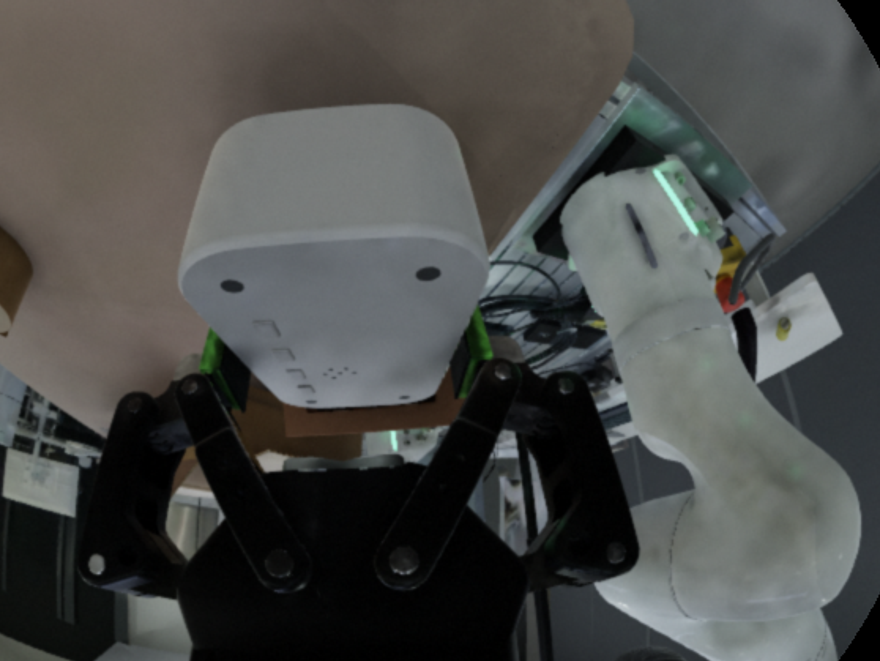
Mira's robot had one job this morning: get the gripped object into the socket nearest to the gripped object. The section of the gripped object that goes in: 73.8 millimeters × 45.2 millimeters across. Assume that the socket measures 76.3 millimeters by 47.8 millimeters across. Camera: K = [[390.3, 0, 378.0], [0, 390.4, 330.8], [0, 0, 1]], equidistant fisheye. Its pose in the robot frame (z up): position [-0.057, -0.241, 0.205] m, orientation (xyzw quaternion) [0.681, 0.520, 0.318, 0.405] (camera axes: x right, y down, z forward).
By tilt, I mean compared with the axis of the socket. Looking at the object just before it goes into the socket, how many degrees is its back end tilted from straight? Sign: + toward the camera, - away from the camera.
+10°
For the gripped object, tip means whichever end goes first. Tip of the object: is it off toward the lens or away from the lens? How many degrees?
Away from the lens, 10°
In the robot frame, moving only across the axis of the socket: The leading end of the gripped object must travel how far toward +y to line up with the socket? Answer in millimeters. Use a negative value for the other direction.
-1.0
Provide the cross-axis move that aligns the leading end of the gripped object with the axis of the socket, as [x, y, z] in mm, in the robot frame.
[0.0, -1.0, 0.0]
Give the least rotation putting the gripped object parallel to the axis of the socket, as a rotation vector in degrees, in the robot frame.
[5, 15, 13]
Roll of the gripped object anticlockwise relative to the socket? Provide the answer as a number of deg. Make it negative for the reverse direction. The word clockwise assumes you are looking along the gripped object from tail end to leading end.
-1
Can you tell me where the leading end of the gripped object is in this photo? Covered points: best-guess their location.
(357, 365)
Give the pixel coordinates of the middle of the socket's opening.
(364, 366)
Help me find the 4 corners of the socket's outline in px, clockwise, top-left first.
(300, 333), (426, 315), (436, 402), (306, 413)
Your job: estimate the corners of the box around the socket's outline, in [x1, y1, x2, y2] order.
[300, 315, 436, 413]
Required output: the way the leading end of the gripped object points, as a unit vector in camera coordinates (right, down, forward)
[0.01, 0.41, 0.91]
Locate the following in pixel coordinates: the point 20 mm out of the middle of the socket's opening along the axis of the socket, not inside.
(353, 365)
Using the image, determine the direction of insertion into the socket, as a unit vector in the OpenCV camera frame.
[0.24, 0.13, 0.96]
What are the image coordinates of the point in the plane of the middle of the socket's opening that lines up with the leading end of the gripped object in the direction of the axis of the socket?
(366, 366)
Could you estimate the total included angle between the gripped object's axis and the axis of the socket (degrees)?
21
